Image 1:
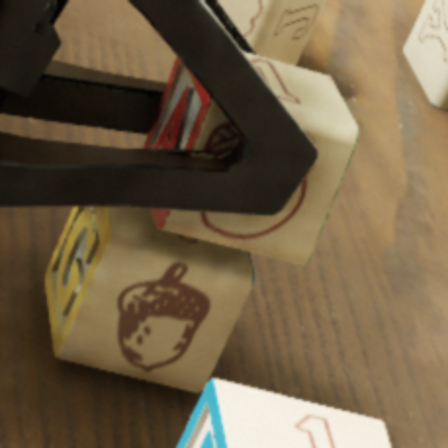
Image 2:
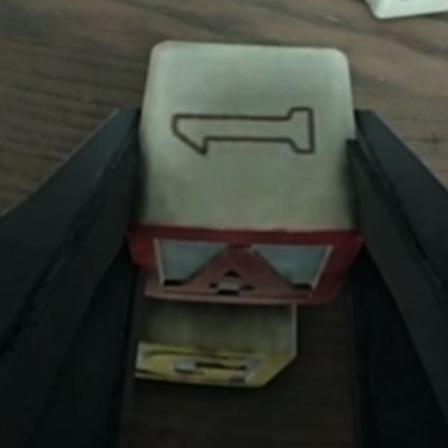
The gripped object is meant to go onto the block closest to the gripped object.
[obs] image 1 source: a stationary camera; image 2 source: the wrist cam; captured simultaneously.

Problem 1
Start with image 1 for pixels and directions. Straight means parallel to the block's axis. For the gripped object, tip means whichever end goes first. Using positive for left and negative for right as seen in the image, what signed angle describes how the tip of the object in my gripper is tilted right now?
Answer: -3°
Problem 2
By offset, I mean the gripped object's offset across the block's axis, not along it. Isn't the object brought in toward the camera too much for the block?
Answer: Yes
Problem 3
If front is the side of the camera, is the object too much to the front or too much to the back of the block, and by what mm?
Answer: Too much to the front, 1.2 mm.
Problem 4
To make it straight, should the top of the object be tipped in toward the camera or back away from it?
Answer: It should be tipped 7 degrees in toward the camera.
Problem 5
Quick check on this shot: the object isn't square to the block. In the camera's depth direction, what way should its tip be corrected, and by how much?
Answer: Away from the camera, 7°
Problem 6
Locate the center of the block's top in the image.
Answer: (175, 216)
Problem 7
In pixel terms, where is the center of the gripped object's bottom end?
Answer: (219, 219)
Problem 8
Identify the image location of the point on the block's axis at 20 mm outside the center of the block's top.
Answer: (213, 131)
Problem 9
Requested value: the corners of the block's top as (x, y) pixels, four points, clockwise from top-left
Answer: (94, 156), (238, 196), (258, 277), (108, 237)
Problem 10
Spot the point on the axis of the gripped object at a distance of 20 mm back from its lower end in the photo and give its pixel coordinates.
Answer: (254, 127)
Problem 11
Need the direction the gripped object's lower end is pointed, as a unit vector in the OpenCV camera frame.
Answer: [-0.36, 0.85, 0.37]
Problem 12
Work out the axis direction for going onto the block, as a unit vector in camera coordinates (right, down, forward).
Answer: [-0.40, 0.78, 0.48]
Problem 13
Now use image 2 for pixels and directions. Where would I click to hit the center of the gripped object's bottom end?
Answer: (239, 221)
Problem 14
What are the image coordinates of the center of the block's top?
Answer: (211, 265)
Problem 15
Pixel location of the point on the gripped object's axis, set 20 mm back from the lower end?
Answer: (245, 165)
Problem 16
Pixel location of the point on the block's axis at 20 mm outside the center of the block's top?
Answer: (230, 217)
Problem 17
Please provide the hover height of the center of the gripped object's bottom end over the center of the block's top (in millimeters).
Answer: 4.1 mm
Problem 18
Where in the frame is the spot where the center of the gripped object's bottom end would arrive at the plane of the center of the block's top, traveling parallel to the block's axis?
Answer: (235, 231)
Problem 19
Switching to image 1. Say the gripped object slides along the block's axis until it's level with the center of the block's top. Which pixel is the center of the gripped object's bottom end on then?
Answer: (211, 236)
